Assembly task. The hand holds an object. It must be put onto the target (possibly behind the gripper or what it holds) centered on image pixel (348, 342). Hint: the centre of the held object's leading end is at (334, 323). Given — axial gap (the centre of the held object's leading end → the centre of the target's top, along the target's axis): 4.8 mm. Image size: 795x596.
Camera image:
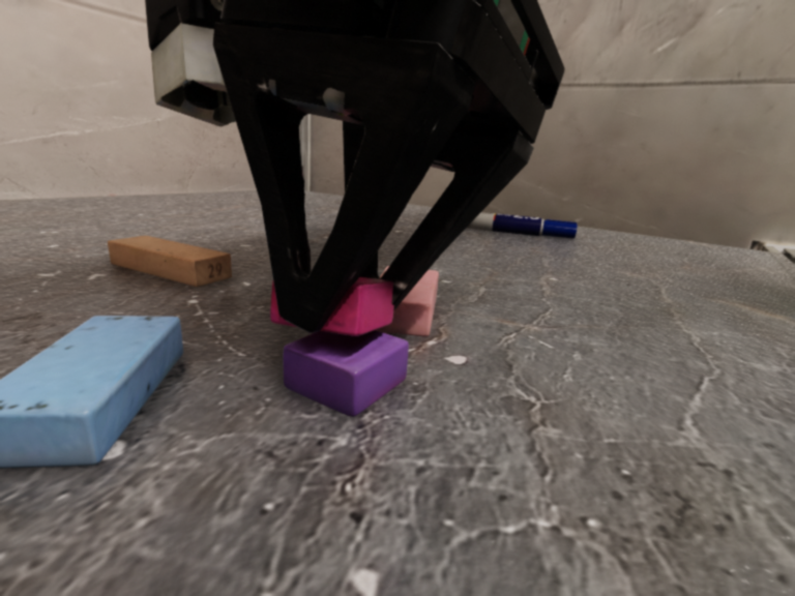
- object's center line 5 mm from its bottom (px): (335, 308)
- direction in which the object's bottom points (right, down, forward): [-0.09, 0.99, 0.11]
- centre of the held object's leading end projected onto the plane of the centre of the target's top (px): (334, 337)

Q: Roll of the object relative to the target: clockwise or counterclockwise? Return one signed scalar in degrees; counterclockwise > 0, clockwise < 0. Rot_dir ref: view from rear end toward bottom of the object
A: 12

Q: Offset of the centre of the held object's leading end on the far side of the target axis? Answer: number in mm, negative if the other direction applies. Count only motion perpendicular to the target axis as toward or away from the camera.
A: 4.1

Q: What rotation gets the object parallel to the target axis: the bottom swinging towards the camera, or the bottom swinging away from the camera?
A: away

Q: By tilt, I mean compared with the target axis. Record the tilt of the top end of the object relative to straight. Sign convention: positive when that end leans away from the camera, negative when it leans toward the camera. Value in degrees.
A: 12°

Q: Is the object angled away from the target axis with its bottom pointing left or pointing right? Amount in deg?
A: 3° left

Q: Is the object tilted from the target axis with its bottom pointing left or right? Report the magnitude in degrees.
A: 3° left

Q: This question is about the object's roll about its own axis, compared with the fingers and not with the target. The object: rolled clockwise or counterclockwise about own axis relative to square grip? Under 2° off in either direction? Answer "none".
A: counterclockwise

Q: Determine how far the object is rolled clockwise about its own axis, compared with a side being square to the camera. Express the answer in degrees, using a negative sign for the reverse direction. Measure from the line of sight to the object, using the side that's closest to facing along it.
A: 27

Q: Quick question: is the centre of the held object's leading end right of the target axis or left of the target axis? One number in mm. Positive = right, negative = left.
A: -4.5

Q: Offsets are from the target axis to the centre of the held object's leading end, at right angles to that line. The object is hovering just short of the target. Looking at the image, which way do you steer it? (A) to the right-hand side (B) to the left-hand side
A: A
